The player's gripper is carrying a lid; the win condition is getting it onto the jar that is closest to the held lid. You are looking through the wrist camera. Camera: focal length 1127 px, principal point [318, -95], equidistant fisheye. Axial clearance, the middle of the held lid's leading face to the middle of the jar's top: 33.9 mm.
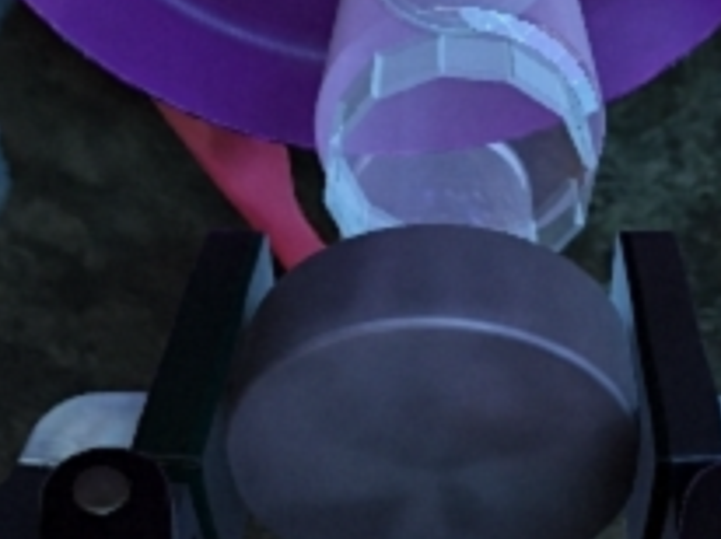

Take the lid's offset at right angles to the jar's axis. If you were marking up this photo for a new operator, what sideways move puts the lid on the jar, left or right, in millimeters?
Right, 2.3 mm
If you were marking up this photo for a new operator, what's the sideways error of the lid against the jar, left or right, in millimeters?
Left, 2.3 mm
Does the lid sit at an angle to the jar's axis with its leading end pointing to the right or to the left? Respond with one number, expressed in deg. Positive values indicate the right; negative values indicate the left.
1
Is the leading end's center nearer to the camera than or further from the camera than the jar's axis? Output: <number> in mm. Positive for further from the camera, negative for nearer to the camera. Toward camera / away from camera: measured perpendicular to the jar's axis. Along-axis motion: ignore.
2.5
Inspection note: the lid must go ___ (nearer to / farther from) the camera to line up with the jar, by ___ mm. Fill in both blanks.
Nearer to, 2.5 mm
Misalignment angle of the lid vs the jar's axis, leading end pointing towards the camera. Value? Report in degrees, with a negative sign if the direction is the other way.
1
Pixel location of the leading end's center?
[437, 372]
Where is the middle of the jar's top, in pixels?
[459, 187]
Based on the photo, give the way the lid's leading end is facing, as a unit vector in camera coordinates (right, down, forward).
[0.12, -0.36, 0.93]
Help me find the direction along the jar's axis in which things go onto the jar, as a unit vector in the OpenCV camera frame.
[0.11, -0.34, 0.94]
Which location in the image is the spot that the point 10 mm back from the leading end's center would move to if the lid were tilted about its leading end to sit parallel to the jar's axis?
[434, 436]
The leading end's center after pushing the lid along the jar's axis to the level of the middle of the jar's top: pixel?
[442, 202]
